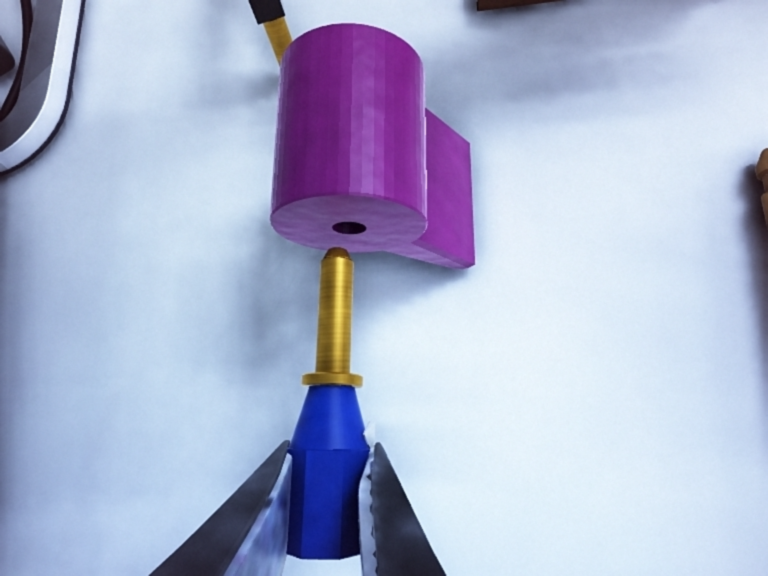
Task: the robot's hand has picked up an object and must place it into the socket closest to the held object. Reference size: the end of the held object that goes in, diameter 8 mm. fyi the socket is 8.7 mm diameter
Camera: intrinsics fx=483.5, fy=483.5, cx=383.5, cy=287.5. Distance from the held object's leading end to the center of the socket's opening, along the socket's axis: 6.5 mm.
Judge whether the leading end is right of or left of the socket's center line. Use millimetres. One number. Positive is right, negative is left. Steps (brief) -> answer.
Leading end at (337, 249), socket at (349, 228)
Gap along the axis ≈ 6.5 mm
Pushed straight in, it lands at (338, 225)
Its miss has a component of 11.0 px left
Scale that way ≈ 4.01 px/mm
Offset = 11.0 / 4.01 = 2.7 mm
Answer: -2.7
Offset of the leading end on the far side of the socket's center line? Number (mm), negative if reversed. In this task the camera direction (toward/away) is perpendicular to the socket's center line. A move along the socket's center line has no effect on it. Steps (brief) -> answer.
Leading end at (337, 249), socket at (349, 228)
Gap along the axis ≈ 6.5 mm
Pushed straight in, it lands at (338, 225)
Its miss has a component of 2.7 px toward the camera
Scale that way ≈ 1.47 px/mm
Offset = 2.7 / 1.47 = 1.8 mm
Answer: -1.8
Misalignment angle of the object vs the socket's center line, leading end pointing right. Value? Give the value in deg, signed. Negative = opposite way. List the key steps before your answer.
Leading end at (337, 249)
50 mm back along its center line: (328, 466)
If it were straight, that would be at (331, 466)
The difference has a component of 2.2 px left
At about 4.61 px/mm, that's 2.2 / 4.61 = 0.5 mm
Its back end leans asin(0.5 / 50) = 1° that way, so its leading end points right
Answer: 1
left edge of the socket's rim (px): (332, 227)
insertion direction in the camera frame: [0.00, -0.97, 0.25]
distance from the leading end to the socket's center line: 3.3 mm
